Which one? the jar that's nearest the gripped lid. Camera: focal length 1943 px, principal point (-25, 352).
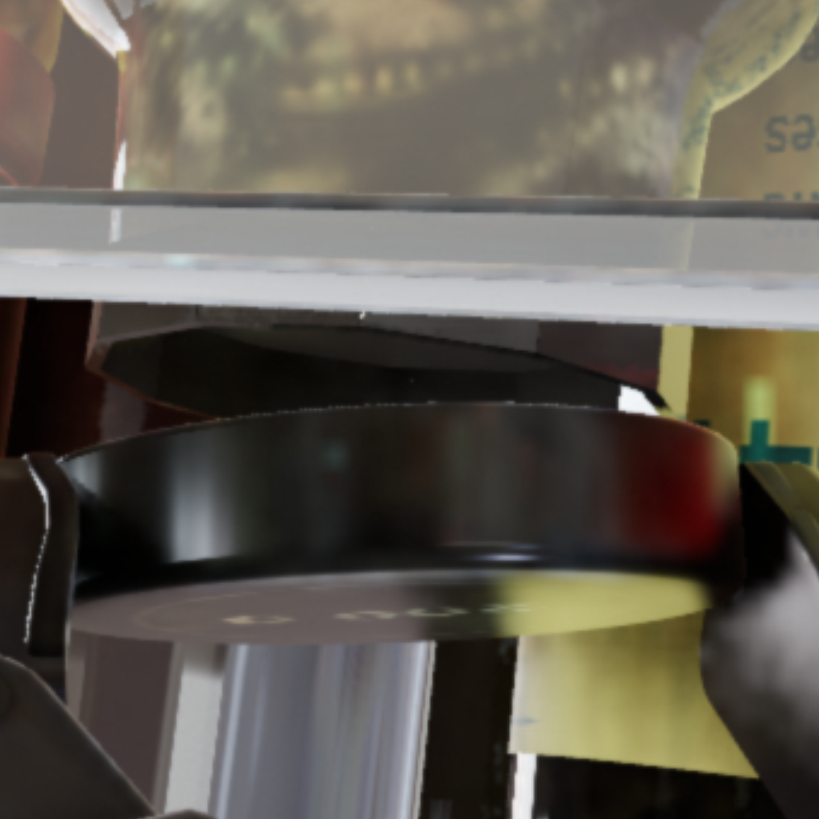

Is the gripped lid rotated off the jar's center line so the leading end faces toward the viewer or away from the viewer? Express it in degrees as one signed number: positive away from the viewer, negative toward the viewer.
1
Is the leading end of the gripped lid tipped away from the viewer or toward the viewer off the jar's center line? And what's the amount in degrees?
1° away
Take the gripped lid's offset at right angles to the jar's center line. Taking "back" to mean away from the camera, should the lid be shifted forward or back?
back
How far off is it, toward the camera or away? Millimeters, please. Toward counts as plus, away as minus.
+4.3 mm
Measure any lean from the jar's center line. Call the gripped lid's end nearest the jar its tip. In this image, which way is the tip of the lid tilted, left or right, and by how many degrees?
Left, 10 degrees
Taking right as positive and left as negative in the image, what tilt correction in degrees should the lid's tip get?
10°
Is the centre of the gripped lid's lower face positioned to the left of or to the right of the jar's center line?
right
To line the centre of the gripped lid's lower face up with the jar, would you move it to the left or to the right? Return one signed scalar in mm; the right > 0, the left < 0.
-0.7
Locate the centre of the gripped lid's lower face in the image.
(371, 474)
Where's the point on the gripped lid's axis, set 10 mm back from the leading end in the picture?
(378, 590)
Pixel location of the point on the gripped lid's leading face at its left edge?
(34, 488)
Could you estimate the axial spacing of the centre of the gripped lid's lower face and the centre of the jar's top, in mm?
7.4
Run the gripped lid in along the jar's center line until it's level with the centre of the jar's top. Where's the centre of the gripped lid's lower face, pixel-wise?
(381, 390)
